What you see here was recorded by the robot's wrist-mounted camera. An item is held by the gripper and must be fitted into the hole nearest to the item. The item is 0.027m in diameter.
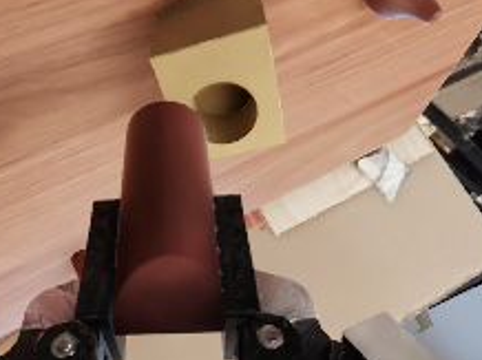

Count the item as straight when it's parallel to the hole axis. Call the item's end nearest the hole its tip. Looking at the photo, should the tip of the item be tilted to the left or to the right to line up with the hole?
To the right.

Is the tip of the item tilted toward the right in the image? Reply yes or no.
no

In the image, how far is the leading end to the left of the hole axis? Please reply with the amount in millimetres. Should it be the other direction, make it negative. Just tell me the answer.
20.2

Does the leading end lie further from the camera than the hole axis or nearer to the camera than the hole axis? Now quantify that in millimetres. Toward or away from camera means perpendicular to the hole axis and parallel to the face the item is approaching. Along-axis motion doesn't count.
7.5 mm nearer

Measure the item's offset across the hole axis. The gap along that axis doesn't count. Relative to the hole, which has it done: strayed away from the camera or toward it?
toward

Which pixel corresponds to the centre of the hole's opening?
[222, 115]

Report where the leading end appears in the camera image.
[166, 136]

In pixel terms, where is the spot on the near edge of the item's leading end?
[165, 100]

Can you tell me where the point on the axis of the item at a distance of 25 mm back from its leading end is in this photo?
[167, 184]

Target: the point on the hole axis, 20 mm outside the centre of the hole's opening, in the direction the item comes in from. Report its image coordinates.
[223, 144]

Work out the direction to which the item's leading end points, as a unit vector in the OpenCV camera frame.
[-0.04, -0.73, 0.68]

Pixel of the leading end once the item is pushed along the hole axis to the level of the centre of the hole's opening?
[171, 95]

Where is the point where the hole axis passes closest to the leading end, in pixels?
[223, 156]
